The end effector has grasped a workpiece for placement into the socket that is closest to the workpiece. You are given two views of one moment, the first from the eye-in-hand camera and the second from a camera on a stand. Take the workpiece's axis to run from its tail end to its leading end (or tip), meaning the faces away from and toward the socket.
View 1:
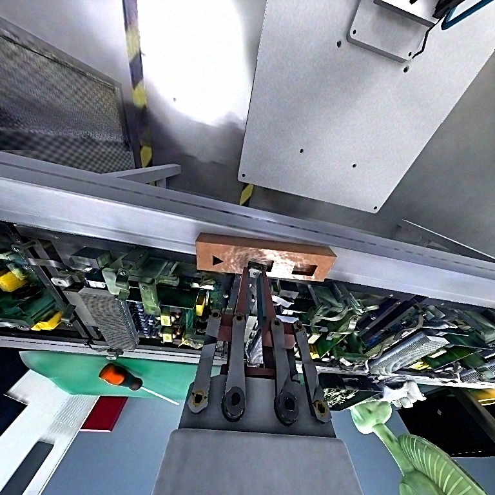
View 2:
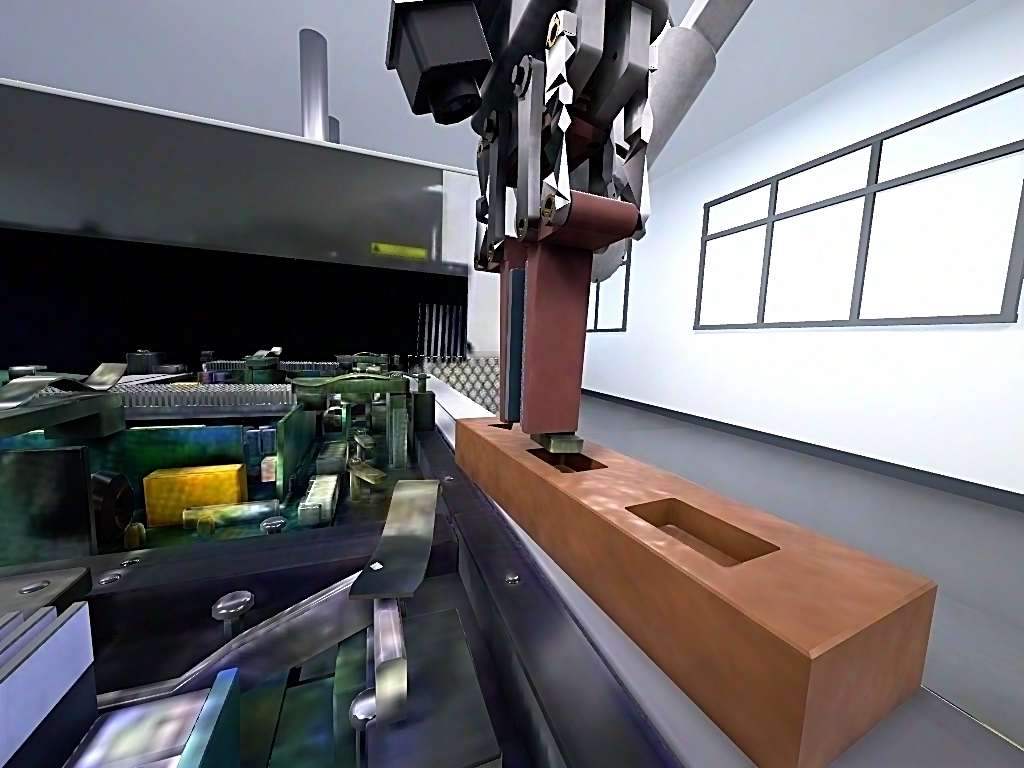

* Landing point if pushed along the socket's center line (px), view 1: (256, 265)
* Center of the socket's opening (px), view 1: (261, 265)
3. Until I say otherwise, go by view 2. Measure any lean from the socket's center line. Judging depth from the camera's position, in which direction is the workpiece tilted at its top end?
Away from the camera's position
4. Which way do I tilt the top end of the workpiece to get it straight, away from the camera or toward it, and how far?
Toward the camera, 3 degrees
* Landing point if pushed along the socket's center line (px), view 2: (554, 453)
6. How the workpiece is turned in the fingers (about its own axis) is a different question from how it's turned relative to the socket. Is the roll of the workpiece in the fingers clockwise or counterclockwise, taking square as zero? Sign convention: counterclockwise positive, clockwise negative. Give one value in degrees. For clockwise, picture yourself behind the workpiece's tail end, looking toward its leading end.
-6
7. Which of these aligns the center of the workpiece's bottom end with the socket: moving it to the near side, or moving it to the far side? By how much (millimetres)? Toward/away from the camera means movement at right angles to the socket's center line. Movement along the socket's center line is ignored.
Near side, 5.0 mm
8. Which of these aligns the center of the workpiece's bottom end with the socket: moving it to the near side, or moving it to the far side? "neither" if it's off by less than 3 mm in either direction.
Near side
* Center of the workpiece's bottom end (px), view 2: (554, 445)
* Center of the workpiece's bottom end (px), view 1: (256, 267)
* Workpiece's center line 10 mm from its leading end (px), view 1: (256, 272)
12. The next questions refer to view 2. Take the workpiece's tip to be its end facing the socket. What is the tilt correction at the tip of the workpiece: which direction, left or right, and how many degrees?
Right, 2°
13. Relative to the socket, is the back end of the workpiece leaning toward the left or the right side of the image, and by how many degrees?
Toward the right side, 2 degrees
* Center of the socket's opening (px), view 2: (564, 458)
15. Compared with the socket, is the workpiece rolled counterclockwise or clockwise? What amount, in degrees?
Clockwise, 9 degrees
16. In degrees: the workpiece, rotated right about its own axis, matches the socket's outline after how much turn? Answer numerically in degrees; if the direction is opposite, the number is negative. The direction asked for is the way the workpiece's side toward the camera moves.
9
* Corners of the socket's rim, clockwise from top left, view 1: (250, 258), (274, 260), (270, 272), (248, 269)
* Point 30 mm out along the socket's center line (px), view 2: (568, 378)
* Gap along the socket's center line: 3.4 mm
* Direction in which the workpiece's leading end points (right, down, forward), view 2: [-0.08, 0.99, 0.06]
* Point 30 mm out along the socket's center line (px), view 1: (263, 283)
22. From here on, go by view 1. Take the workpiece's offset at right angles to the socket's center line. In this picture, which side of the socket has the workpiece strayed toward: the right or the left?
It has strayed toward the left.
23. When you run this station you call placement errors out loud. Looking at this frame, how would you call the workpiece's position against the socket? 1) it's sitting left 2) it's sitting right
1
